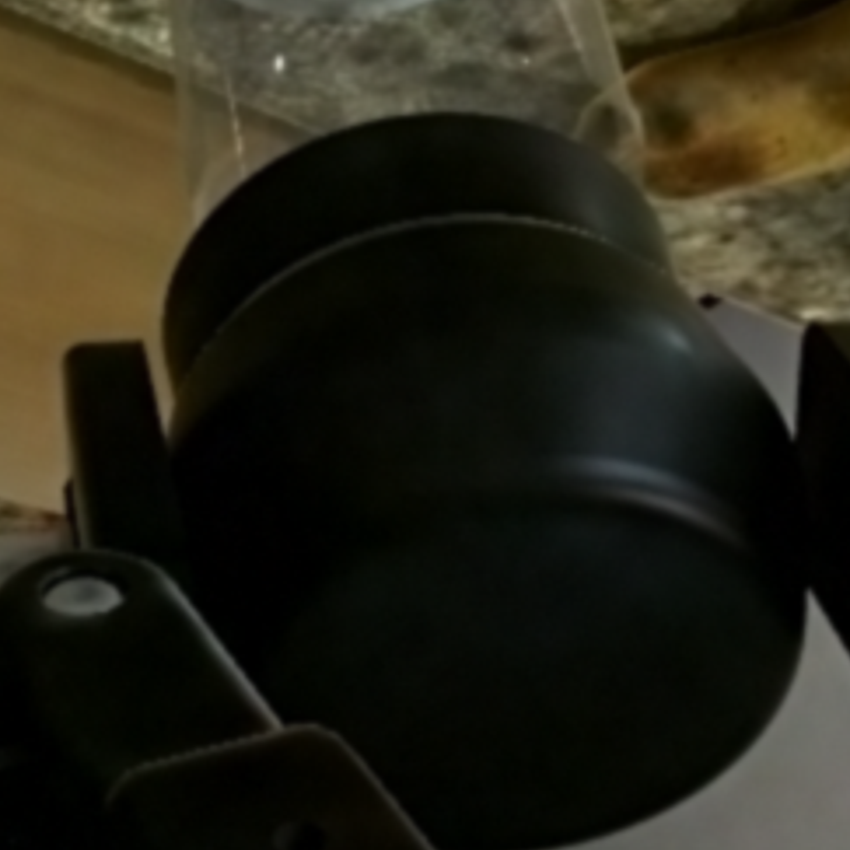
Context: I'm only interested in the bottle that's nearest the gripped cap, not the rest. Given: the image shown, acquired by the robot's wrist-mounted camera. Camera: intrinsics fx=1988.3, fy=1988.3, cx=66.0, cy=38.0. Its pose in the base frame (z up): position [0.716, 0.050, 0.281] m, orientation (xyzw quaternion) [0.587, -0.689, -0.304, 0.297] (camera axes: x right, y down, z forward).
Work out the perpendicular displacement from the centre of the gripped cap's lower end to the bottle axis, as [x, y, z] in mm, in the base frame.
[0.1, -2.0, 0.0]
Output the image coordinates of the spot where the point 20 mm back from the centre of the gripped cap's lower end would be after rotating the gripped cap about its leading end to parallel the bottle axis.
(454, 517)
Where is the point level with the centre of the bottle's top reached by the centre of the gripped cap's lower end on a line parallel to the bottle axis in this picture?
(397, 218)
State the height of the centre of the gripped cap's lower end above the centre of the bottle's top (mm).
11.5
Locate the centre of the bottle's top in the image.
(418, 214)
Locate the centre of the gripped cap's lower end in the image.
(416, 319)
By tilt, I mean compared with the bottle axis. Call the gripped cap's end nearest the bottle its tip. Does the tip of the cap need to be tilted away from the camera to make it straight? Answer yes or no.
no
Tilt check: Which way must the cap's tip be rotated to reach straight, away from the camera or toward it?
The tip must be rotated 17.2° toward the camera.
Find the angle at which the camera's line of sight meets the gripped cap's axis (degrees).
42.3
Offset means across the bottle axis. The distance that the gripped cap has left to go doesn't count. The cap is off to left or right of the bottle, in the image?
Left
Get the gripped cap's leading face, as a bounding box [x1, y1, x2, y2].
[161, 110, 673, 501]
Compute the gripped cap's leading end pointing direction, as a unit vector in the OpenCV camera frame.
[-0.02, -0.54, 0.84]
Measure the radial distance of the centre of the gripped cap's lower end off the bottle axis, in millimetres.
2.0
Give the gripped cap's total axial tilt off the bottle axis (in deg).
17.4
